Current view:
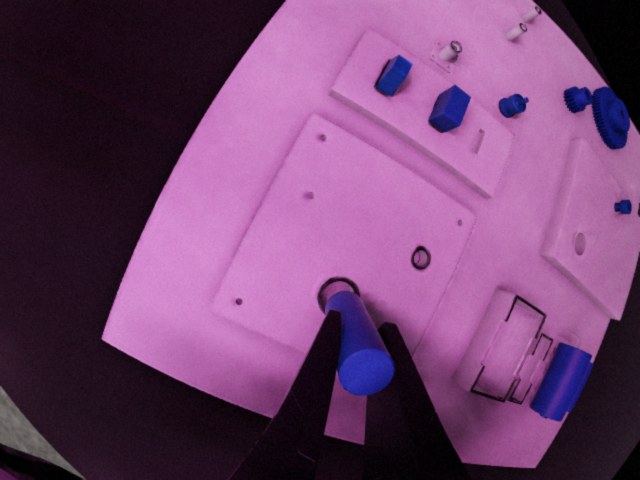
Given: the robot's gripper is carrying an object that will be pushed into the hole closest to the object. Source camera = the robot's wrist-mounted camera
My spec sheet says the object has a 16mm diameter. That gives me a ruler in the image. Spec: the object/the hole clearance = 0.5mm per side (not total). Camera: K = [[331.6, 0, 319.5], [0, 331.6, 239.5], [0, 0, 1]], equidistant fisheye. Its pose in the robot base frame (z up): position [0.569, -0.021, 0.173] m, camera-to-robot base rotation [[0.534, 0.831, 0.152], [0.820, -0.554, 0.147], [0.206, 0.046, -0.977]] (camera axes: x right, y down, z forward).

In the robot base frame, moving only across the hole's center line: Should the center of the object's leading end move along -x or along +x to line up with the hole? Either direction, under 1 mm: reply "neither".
+x

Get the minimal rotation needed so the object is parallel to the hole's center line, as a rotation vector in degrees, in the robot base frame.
[-11, -2, 0]

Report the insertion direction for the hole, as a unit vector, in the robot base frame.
[0.00, 0.00, -1.00]

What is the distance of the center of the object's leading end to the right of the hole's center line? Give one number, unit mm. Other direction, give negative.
-5.4

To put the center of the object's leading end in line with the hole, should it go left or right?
right

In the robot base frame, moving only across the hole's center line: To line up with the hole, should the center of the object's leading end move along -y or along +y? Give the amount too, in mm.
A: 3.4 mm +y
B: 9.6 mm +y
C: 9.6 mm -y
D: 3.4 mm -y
A

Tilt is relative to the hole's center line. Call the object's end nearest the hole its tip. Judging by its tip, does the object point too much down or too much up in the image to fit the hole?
up

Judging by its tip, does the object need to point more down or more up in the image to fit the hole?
down

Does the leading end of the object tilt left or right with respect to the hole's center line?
right

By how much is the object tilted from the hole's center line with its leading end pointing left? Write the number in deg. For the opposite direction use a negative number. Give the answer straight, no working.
-8

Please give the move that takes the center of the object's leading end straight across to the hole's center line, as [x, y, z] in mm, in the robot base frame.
[4.6, 3.4, 0.0]

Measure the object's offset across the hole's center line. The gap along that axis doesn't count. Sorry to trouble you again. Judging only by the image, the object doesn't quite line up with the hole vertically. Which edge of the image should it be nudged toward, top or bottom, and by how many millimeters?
Bottom, 2.0 mm

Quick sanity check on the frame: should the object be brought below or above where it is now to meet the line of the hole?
Below
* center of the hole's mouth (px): (338, 298)
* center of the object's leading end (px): (344, 308)
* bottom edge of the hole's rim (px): (338, 314)
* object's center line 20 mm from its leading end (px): (351, 329)
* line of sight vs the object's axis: 24°
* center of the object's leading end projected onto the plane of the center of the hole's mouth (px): (328, 294)
